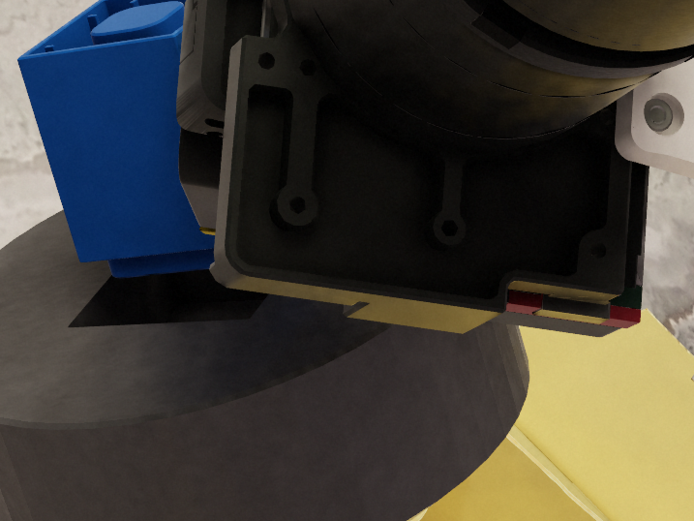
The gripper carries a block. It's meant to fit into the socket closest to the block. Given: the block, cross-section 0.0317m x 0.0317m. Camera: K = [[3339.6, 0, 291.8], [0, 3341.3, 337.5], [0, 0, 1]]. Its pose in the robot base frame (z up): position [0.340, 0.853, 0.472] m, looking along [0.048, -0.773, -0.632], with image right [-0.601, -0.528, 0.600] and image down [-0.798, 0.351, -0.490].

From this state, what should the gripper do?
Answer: Swing the block's tail end 7° closer to the camera, pivoting on its leading end. Move the block 2.1 mm left and 1.9 mm closer to the camera. Then push it straight in.
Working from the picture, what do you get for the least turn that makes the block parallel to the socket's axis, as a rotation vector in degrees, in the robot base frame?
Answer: [-3, -3, 6]
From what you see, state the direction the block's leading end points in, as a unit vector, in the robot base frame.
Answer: [-0.87, -0.07, -0.49]
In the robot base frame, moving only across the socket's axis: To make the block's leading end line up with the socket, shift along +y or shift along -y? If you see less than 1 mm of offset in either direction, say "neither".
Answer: +y
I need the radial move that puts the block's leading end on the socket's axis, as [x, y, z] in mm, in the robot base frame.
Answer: [-0.2, 2.8, -0.6]
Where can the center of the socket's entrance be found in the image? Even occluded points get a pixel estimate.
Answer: [199, 270]
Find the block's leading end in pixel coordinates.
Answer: [203, 244]
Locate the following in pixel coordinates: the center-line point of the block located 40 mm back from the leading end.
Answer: [140, 32]
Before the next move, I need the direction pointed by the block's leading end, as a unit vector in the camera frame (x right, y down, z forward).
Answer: [0.26, 0.91, 0.32]
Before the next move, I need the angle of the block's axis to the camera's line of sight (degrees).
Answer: 73°
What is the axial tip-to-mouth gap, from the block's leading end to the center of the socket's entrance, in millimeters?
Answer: 3.7 mm
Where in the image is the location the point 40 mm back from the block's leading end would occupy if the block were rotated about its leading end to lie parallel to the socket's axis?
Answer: [137, 41]
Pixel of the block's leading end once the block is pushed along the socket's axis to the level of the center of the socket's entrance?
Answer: [209, 262]
